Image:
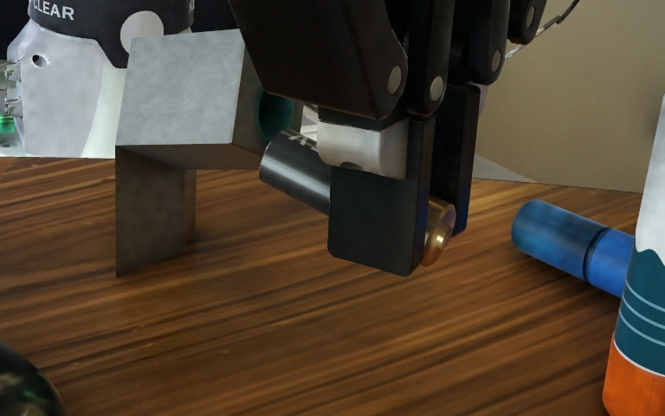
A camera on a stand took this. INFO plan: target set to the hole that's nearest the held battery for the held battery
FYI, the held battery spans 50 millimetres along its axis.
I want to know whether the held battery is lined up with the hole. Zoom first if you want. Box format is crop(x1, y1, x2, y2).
crop(130, 0, 510, 380)
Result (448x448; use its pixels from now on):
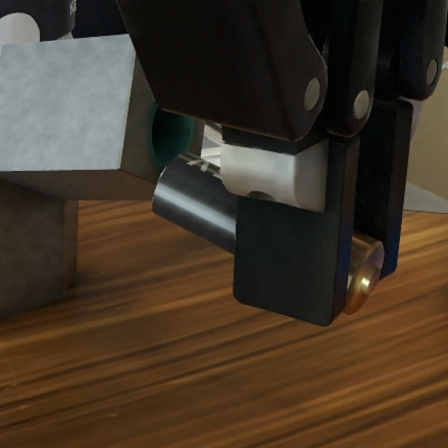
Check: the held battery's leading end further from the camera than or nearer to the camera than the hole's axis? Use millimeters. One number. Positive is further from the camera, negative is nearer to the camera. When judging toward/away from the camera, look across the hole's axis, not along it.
-8.3
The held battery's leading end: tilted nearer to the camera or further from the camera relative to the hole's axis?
Nearer
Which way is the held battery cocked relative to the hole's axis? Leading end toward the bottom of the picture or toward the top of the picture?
Up
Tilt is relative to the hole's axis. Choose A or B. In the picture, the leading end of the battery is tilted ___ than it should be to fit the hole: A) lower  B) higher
B
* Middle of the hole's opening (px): [171, 128]
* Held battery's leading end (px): [170, 182]
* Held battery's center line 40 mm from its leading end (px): [332, 260]
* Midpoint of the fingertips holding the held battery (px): [314, 286]
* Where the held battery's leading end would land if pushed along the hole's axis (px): [150, 182]
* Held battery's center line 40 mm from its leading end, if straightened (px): [338, 180]
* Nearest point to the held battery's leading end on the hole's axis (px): [190, 128]
